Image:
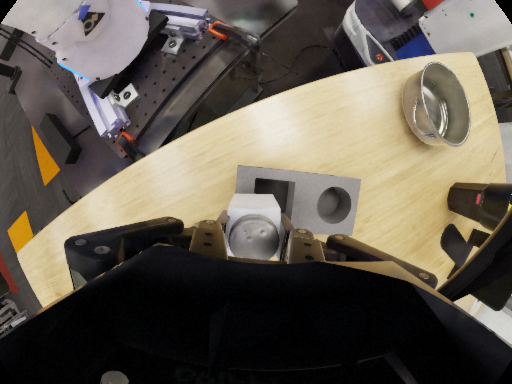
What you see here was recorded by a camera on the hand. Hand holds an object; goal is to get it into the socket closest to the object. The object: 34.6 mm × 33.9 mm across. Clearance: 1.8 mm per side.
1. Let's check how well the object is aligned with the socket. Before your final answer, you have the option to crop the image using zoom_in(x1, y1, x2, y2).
zoom_in(170, 110, 330, 270)
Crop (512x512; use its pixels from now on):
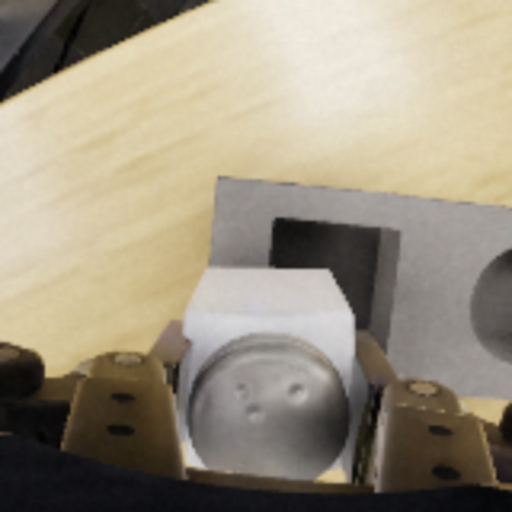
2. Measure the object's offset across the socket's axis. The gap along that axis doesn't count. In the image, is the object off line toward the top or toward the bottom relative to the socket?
Toward the bottom
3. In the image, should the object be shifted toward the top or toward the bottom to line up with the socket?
Toward the top
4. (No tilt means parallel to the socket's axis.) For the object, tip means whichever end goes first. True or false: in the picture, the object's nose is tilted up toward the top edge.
True
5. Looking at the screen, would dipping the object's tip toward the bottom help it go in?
Yes
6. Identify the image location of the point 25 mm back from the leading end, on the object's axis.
(267,356)
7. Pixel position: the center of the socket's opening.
(331,288)
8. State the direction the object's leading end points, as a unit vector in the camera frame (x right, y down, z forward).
[-0.01, -0.16, 0.99]
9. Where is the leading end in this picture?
(267,329)
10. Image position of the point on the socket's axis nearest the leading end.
(335,295)
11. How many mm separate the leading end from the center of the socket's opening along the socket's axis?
Can't tell exactly from nearly end-on: about 0 to 15 mm. A look from the side would help.
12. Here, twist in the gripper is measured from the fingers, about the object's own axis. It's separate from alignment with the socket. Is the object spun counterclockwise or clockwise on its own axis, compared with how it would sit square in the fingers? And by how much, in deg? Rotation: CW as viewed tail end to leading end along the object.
6° counterclockwise
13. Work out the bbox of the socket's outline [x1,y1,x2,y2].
[260, 216, 401, 357]
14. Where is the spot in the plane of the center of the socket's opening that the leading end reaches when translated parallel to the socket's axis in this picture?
(266,320)
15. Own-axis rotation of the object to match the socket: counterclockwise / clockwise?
Clockwise
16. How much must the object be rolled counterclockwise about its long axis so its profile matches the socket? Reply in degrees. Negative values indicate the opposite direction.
-5
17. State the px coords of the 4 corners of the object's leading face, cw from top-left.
(205,266), (330,268), (326,388), (206,387)
